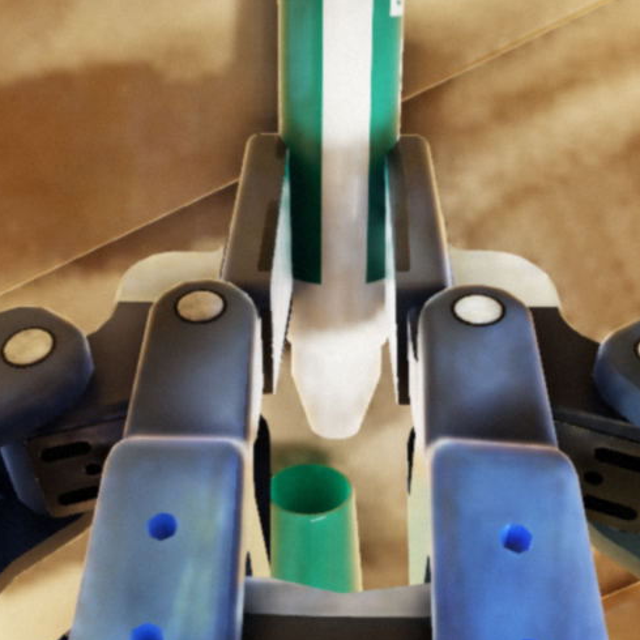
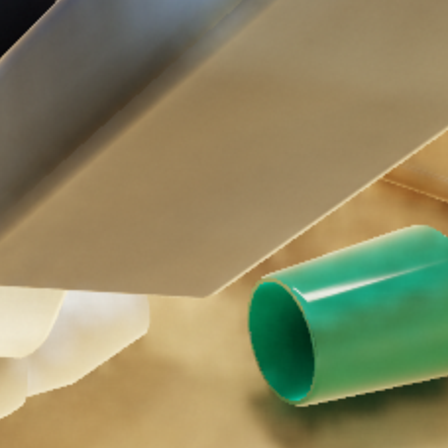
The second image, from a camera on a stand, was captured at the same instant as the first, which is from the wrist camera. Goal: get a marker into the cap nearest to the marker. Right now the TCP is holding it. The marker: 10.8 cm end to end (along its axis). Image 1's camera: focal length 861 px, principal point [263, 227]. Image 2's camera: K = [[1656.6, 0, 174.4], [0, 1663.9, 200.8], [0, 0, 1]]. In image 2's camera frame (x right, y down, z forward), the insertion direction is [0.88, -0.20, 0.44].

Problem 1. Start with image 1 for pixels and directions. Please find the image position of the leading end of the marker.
[335, 426]

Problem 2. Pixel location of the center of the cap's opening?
[309, 488]

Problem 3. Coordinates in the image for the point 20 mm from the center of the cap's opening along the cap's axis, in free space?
[307, 391]

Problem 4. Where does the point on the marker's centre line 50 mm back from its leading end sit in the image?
[338, 128]

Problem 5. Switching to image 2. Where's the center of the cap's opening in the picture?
[281, 341]

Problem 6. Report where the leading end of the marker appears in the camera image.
[134, 300]

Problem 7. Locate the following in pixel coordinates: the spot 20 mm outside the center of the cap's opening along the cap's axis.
[133, 381]

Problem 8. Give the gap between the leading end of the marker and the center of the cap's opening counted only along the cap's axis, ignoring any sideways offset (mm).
18.1 mm

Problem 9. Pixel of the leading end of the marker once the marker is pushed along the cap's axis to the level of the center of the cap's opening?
[268, 266]

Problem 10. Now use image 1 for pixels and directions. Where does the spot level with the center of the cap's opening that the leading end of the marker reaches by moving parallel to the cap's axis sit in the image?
[336, 516]

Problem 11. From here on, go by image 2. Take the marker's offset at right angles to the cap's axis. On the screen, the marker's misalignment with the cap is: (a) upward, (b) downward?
(a) upward

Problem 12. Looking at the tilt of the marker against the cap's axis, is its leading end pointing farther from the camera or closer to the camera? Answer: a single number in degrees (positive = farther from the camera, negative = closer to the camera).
-2

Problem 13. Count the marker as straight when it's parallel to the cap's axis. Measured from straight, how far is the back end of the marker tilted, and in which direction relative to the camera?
2°, away from the camera

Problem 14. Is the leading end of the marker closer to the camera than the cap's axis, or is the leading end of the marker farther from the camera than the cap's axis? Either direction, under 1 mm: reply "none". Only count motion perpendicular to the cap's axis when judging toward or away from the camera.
closer

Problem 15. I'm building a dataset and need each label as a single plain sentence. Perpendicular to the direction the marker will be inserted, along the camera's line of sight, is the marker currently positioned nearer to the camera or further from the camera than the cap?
It is positioned nearer to the camera.
